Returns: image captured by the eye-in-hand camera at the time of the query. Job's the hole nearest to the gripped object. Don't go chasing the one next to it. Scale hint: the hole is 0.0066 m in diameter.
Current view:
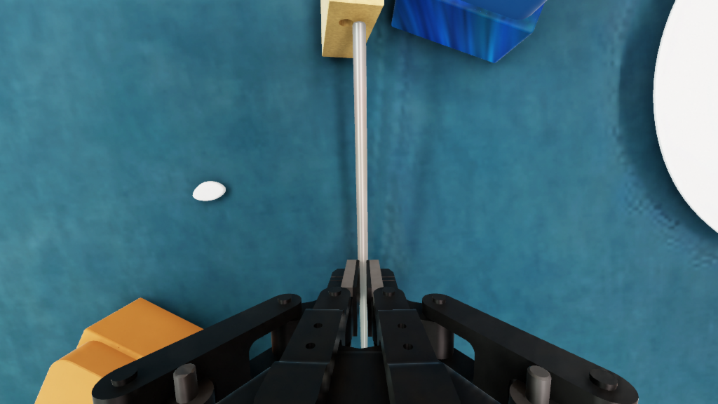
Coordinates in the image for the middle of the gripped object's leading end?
(359, 22)

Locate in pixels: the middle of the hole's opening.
(346, 22)

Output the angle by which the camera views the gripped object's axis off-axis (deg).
73

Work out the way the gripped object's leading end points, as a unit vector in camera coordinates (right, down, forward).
[-0.02, -0.97, -0.25]

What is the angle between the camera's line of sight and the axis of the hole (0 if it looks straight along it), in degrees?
65

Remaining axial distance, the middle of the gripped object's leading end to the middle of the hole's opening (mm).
2.0 mm

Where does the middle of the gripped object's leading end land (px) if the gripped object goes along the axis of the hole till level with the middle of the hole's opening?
(359, 17)

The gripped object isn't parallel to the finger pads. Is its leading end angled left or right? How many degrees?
0°

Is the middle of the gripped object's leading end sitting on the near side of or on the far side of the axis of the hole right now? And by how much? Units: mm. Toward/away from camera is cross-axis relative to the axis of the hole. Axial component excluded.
4.2 mm to the near side

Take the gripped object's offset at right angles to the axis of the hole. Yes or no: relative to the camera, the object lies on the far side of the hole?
No

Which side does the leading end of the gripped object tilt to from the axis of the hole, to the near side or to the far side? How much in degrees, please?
8° to the near side

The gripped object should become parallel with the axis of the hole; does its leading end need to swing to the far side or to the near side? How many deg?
8° to the far side

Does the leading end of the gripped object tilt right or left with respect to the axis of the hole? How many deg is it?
1° left
